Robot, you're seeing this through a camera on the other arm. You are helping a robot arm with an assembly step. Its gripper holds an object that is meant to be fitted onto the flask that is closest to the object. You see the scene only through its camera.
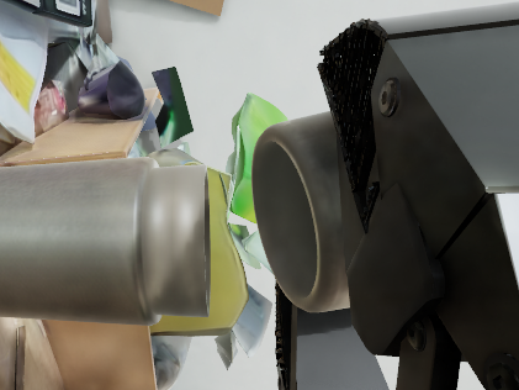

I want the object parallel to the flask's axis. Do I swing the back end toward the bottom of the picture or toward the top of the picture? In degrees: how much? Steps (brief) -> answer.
Leading end at [279, 220]
10 mm back along its center line: [311, 213]
If it were straight, that would be at [313, 219]
The difference has a component of 5.5 px toward the top of the picture
At about 3.07 px/mm, that's 5.5 / 3.07 = 1.8 mm
Its back end leans asin(1.8 / 10) = 10° that way, so its leading end points toward the bottom of the picture
So: 10 deg down

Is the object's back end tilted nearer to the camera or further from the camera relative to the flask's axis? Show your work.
If it were straight, the object would be seen about 98° from end-on
It's seen about 107° from end-on
Its back end leans 107 - 98 = 9° further from the camera, so its leading end points nearer to the camera
So: further

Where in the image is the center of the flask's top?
[207, 242]

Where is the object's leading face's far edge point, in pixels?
[256, 224]

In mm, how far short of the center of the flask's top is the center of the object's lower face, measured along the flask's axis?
23.3 mm

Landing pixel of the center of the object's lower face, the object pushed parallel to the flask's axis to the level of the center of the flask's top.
[207, 222]
